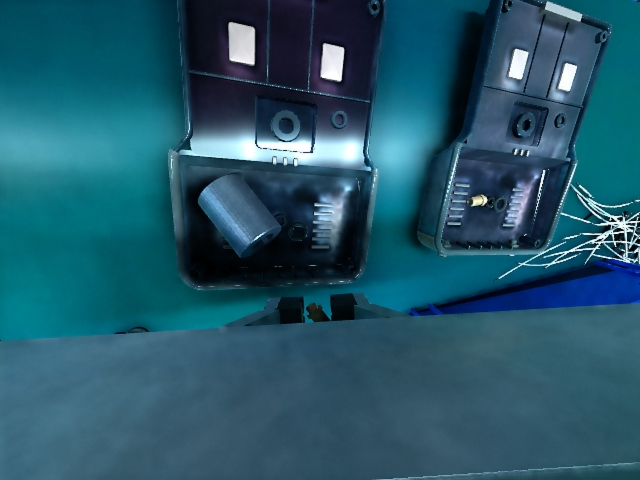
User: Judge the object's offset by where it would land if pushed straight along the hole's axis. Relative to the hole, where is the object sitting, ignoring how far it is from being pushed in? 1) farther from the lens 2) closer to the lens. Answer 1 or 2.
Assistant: 1
